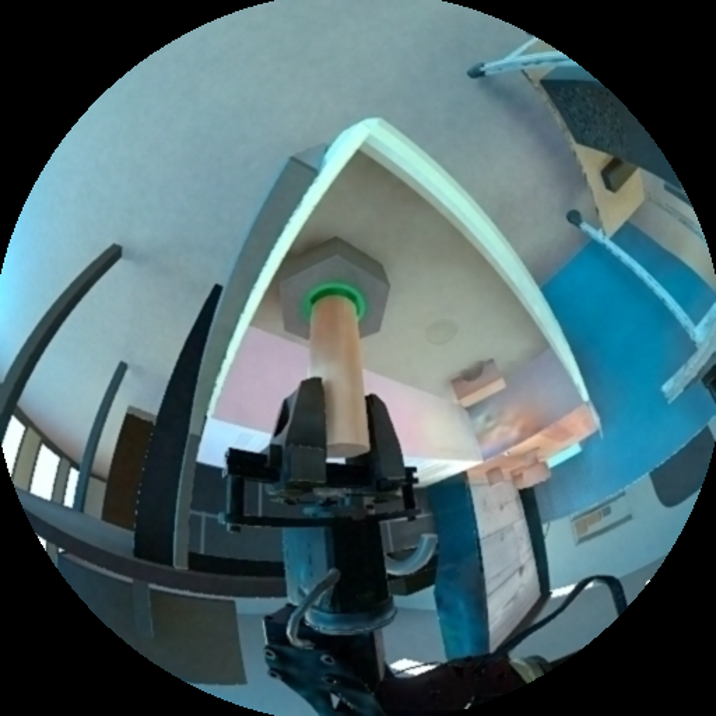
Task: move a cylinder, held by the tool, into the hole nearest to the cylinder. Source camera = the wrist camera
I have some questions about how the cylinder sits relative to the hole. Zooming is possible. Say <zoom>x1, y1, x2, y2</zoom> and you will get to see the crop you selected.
<zoom>200, 260, 420, 480</zoom>
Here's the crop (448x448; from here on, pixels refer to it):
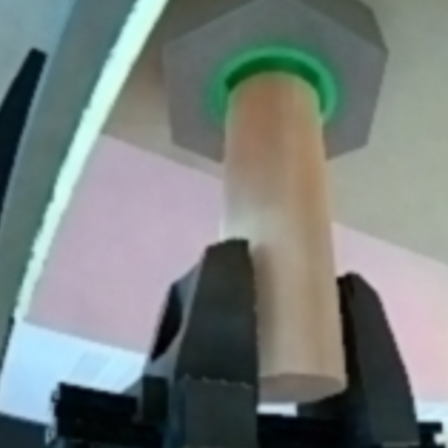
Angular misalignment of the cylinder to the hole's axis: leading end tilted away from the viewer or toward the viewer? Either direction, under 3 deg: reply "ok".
toward
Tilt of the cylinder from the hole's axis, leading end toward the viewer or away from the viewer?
toward
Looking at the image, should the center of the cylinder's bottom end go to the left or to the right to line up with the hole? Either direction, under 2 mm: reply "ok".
ok
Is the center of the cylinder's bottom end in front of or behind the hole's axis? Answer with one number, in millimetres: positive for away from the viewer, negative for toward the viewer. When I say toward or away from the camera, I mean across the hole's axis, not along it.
-0.4
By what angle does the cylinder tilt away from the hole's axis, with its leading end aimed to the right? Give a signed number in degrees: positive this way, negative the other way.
1.4
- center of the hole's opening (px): (273, 100)
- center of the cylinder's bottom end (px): (273, 106)
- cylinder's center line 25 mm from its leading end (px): (274, 167)
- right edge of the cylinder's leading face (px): (319, 104)
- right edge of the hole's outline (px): (326, 98)
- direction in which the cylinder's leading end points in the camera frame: [-0.07, -0.82, 0.57]
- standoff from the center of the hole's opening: 3.4 mm
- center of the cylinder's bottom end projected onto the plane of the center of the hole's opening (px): (273, 99)
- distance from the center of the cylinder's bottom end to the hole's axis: 0.4 mm
